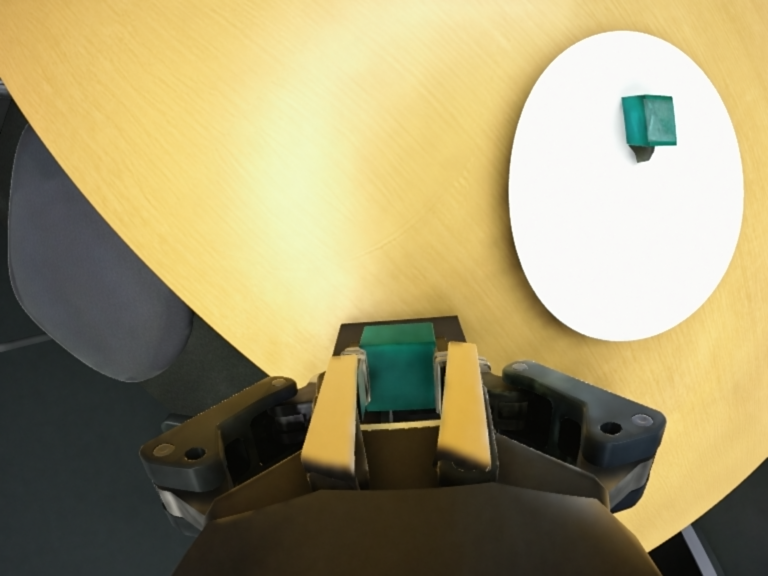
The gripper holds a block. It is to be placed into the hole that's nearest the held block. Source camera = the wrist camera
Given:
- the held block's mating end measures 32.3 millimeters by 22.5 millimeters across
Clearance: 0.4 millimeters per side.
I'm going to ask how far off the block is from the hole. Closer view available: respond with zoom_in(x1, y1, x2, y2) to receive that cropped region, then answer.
zoom_in(310, 270, 490, 450)
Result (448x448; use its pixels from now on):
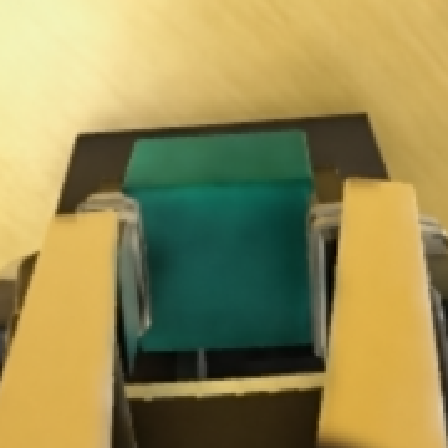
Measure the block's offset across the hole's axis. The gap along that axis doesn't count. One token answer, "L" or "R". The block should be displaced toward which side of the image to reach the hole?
R
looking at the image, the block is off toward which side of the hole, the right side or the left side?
the left side
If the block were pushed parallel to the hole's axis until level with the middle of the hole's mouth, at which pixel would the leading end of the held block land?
(230,331)
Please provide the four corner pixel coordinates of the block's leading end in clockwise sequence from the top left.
(152,289), (309,282), (316,345), (140,353)
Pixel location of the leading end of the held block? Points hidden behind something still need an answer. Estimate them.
(229,316)
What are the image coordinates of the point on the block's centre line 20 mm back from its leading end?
(222,226)
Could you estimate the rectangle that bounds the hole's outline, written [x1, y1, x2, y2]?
[197, 288, 376, 378]
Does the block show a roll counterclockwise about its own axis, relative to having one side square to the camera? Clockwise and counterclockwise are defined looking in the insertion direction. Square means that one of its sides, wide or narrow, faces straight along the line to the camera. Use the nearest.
No
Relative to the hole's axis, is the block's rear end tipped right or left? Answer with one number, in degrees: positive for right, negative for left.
0
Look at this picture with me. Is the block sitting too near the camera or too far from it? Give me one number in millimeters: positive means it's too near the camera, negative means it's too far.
-1.2 mm
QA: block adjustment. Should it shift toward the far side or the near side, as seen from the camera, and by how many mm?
Near side, 1.2 mm
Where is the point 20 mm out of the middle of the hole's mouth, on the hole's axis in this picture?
(279,250)
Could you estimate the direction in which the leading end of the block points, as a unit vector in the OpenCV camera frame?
[0.09, 0.96, 0.27]
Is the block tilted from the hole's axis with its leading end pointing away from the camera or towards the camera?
Towards
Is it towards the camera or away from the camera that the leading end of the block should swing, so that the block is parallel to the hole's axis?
Away
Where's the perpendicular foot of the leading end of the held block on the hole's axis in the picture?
(282,317)
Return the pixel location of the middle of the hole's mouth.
(283,332)
